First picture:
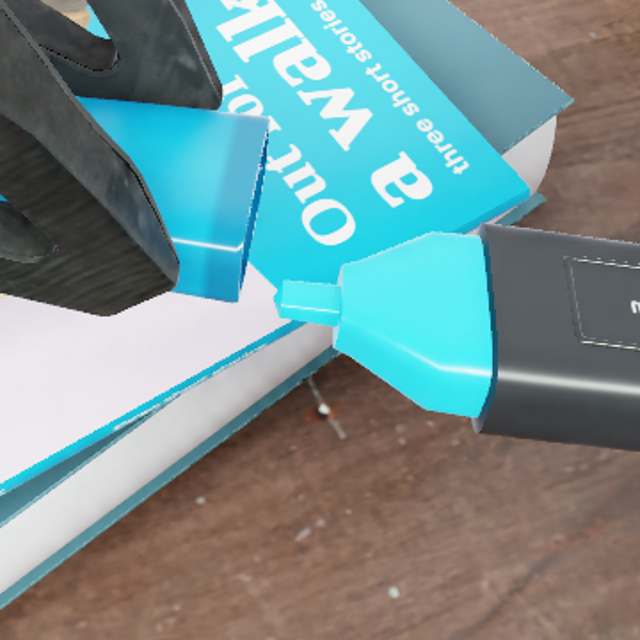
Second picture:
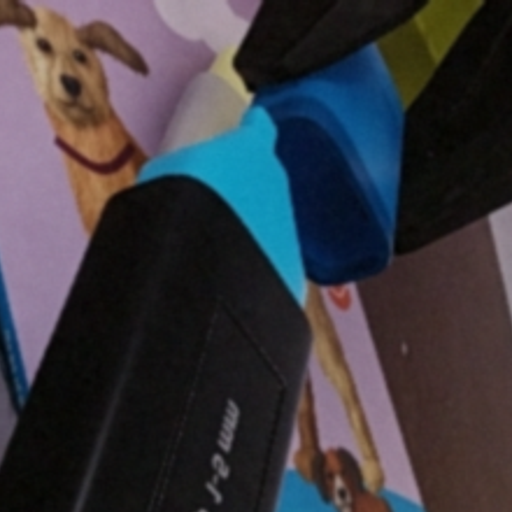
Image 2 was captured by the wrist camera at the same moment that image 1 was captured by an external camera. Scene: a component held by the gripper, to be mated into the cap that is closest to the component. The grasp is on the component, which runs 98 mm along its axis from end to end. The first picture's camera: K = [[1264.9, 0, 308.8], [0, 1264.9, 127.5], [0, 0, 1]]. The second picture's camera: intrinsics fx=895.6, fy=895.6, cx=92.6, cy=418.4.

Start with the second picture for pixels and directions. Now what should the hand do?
Tilt the component's back end 6° closer to the camera, pivoting on its leading end. Move the component 9 mm right and 14 mm farther from the camera. Then push it straight in.
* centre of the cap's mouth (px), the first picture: (254, 207)
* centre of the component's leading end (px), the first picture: (272, 297)
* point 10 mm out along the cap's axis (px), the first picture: (329, 218)
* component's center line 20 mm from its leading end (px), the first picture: (435, 318)
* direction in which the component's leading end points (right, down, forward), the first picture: [-0.99, -0.13, -0.07]
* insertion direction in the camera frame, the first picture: [-0.99, -0.14, 0.02]
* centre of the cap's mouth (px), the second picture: (313, 208)
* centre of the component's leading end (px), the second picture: (262, 118)
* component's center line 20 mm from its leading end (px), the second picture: (224, 241)
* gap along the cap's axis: 5 mm
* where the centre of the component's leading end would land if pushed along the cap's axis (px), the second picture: (269, 96)
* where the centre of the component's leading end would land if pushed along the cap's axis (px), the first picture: (235, 292)
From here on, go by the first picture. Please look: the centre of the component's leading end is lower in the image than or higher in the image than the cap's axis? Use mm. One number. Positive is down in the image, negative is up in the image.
11
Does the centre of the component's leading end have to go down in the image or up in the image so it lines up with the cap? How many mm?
11 mm up
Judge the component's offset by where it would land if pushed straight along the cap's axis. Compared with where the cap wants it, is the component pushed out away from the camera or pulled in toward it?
Pulled in
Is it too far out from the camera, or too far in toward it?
Too far in toward the camera, 13 mm.
